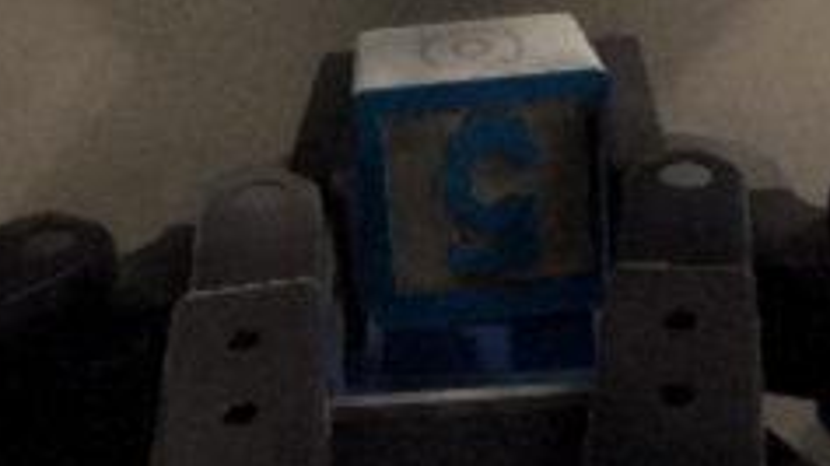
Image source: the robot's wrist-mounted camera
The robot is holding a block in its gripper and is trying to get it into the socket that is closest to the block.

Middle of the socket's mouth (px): (486, 293)
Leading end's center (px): (488, 270)
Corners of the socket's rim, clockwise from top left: (377, 228), (594, 222), (615, 369), (360, 376)
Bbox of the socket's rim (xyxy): [360, 222, 615, 376]
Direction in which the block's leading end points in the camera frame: [0.07, 0.95, 0.30]
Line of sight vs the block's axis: 66.6°
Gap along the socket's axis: 5.6 mm
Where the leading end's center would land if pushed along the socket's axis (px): (489, 305)
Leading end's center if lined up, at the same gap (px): (485, 259)
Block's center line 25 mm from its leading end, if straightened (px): (483, 100)

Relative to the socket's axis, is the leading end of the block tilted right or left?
Right

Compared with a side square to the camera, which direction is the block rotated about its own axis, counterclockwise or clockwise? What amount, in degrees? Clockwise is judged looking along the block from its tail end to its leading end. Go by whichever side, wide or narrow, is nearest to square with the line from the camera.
Counterclockwise, 2.4°

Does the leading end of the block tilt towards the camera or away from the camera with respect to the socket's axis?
Towards

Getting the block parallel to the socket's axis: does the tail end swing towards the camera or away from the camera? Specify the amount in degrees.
Towards, 12.7°

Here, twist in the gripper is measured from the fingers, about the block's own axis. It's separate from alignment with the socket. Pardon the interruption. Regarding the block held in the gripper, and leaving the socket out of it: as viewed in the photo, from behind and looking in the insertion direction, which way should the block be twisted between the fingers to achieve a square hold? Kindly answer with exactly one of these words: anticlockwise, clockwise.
clockwise

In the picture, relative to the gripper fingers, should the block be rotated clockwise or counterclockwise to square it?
It should be rotated clockwise.
